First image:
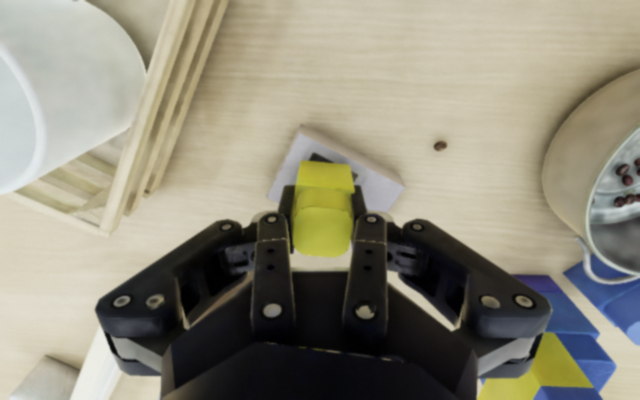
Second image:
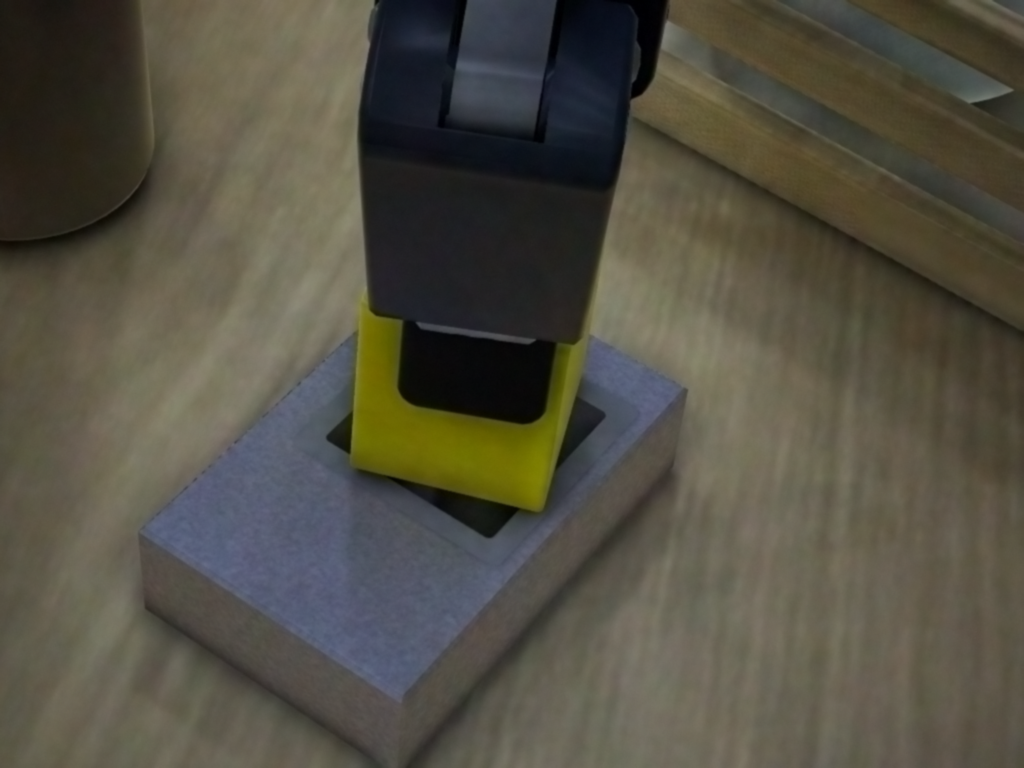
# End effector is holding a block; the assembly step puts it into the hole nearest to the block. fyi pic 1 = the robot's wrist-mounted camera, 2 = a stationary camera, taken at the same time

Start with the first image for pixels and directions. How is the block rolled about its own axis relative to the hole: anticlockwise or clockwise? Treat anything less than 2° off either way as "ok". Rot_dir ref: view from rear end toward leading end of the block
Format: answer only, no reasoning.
Anticlockwise

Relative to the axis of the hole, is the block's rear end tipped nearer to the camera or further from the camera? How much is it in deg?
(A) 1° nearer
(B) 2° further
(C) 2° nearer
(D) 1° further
C

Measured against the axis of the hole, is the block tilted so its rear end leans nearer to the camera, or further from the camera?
Nearer

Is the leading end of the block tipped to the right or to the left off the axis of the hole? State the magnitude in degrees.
0°
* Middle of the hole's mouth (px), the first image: (324, 184)
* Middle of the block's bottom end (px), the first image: (323, 185)
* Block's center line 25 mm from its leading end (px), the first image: (322, 202)
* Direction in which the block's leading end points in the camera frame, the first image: [0.01, -0.44, 0.90]
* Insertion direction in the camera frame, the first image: [0.01, -0.47, 0.88]
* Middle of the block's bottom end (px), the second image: (468, 416)
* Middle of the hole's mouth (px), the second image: (467, 426)
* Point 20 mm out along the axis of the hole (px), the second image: (474, 341)
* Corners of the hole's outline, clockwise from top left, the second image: (323, 438), (446, 321), (608, 414), (490, 540)
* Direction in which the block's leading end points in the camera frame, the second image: [-0.10, 0.66, 0.75]
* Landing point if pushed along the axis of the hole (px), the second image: (468, 422)
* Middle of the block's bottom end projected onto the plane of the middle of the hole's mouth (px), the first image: (323, 184)
